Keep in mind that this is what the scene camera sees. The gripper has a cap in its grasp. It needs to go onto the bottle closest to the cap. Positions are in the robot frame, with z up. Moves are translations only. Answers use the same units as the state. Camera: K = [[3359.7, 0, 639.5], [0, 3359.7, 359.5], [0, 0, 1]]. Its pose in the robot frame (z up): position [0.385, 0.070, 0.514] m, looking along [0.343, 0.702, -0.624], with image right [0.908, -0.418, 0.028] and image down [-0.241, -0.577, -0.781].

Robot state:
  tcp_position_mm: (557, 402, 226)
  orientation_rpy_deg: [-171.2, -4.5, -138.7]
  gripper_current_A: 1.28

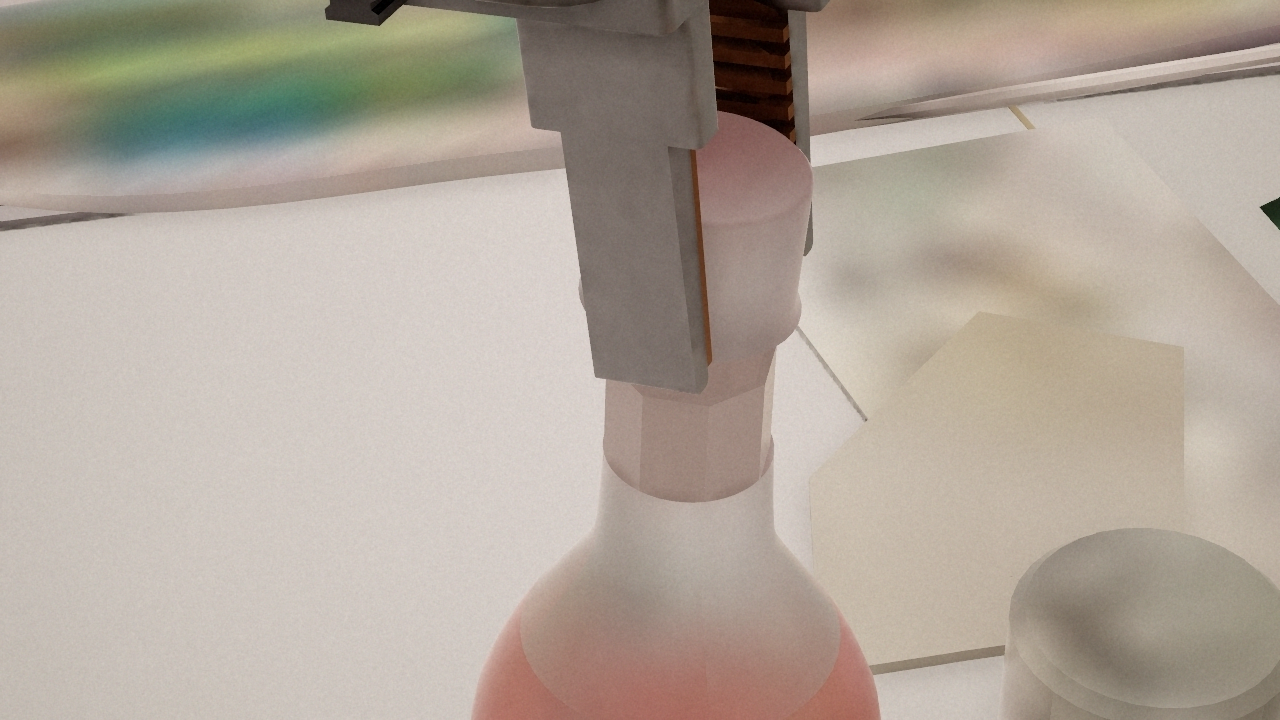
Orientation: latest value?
[-171.2, -4.5, -138.7]
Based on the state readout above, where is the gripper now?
(557, 402, 226)
